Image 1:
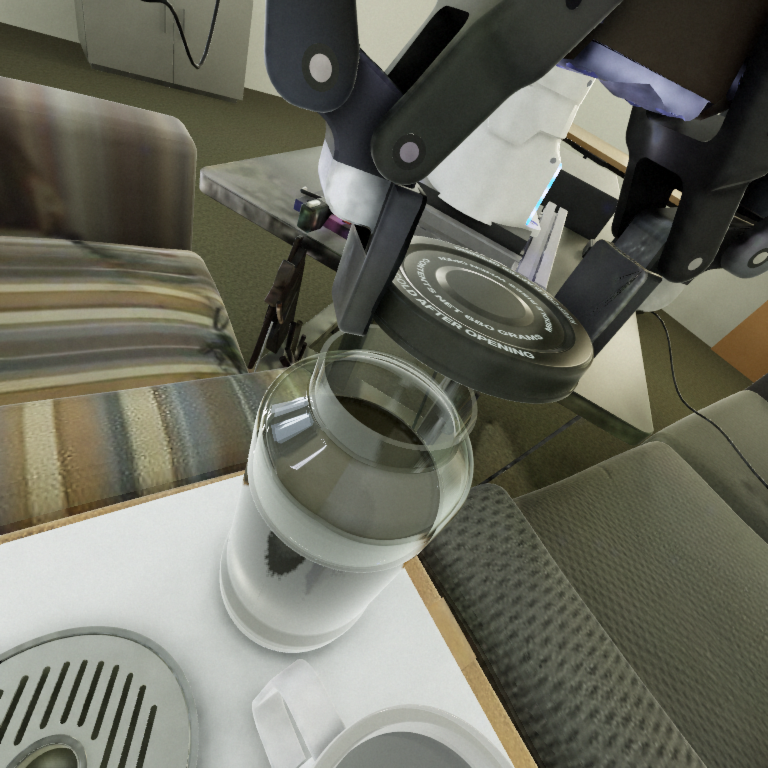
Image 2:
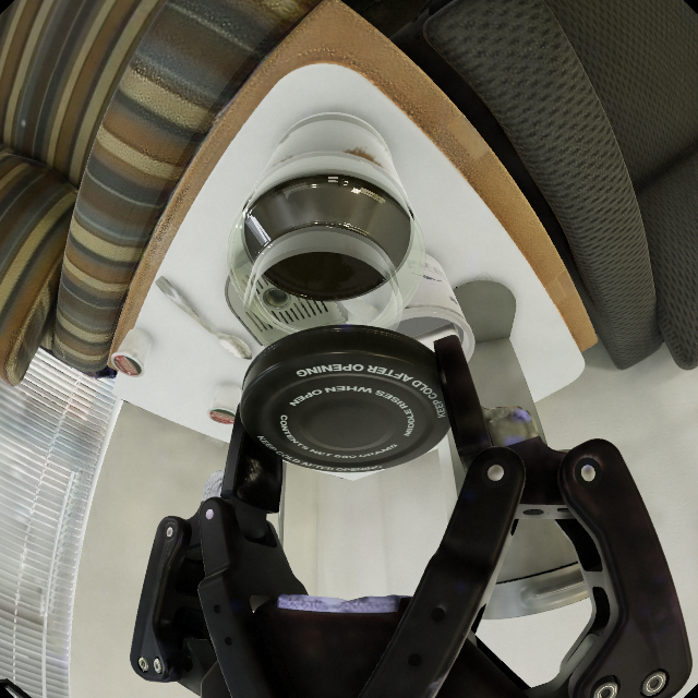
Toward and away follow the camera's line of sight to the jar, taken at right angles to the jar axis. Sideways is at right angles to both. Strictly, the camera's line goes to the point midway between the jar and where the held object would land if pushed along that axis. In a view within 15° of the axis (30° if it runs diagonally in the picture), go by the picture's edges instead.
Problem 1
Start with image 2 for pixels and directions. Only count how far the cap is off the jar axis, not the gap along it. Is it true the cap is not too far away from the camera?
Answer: No
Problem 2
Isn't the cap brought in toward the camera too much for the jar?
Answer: No
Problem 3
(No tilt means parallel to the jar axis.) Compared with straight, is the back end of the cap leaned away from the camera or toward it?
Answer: Toward the camera
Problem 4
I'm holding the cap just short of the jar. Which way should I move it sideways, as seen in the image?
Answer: Left.
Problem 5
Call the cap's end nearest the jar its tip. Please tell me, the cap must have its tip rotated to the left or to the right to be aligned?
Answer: To the left.
